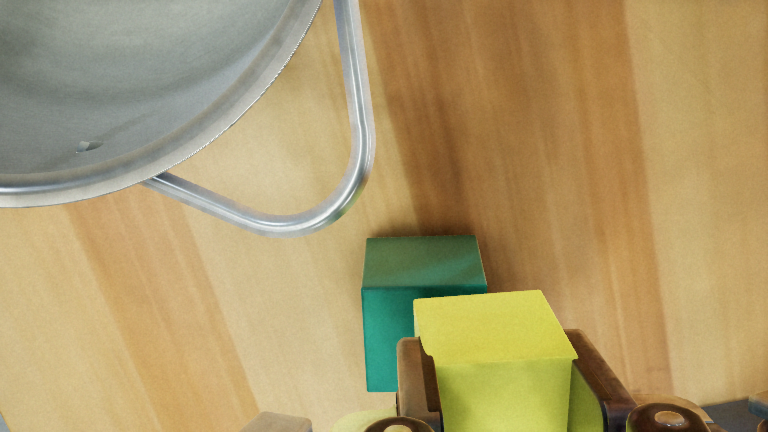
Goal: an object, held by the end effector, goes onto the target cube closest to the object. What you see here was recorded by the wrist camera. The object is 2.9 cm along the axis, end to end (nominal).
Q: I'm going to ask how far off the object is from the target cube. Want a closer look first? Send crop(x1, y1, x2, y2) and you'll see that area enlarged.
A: crop(310, 2, 740, 432)
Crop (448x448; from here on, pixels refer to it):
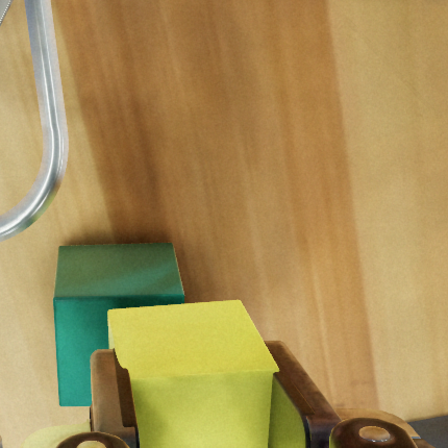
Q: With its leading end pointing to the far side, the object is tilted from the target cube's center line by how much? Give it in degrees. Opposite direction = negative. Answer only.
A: +1.5
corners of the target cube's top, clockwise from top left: [51, 297], [185, 294], [184, 406], [58, 408]
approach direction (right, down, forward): [0.02, -0.38, 0.92]
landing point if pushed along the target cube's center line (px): [172, 349]
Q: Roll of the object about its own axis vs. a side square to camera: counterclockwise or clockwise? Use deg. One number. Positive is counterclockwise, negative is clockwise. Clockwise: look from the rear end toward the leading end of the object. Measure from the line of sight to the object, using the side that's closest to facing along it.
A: -15.5
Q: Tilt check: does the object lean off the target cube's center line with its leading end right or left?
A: left
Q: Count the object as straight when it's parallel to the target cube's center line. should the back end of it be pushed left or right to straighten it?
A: left
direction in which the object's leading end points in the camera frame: [-0.06, -0.35, 0.93]
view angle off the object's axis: 31.9°
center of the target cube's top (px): [119, 353]
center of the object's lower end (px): [174, 361]
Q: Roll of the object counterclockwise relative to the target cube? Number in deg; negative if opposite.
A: +0.8
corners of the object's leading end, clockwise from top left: [107, 308], [240, 298], [238, 411], [112, 421]
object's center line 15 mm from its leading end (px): [187, 399]
